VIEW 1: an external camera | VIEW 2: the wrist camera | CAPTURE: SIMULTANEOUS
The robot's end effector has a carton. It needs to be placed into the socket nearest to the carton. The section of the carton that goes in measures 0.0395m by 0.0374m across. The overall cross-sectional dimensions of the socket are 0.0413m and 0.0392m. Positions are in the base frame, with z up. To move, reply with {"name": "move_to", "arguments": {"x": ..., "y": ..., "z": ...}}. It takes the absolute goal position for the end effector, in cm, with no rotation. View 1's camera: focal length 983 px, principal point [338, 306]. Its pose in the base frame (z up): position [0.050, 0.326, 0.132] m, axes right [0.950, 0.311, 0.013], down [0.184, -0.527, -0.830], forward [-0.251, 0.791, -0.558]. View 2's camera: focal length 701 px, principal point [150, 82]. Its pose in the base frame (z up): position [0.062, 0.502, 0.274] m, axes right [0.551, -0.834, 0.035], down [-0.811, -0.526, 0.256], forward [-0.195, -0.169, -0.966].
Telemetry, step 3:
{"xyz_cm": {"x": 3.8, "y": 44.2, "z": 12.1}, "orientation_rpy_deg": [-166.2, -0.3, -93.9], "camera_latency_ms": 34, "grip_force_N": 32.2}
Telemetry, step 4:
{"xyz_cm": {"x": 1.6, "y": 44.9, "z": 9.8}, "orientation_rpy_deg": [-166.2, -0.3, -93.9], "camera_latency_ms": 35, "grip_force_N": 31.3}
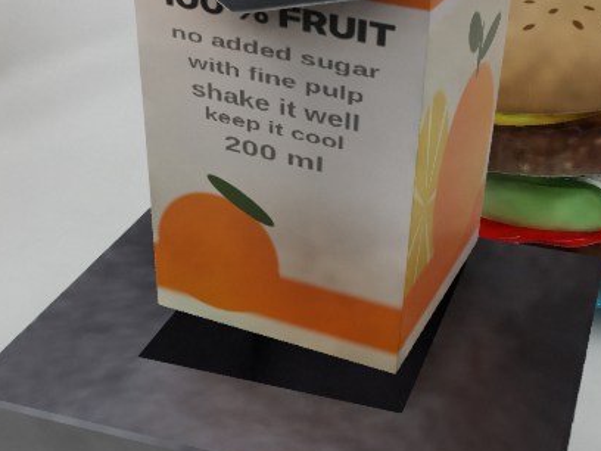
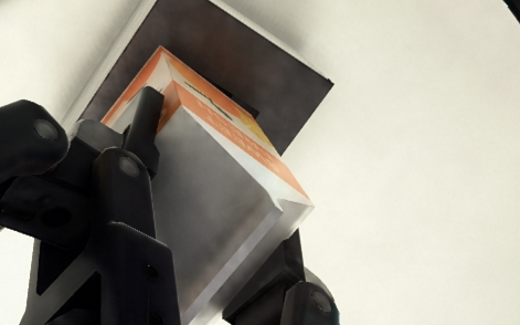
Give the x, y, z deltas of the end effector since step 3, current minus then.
{"x": -2.2, "y": 0.7, "z": -2.3}

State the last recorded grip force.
31.3 N

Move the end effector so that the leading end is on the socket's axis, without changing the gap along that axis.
{"name": "move_to", "arguments": {"x": 1.5, "y": 44.5, "z": 9.8}}
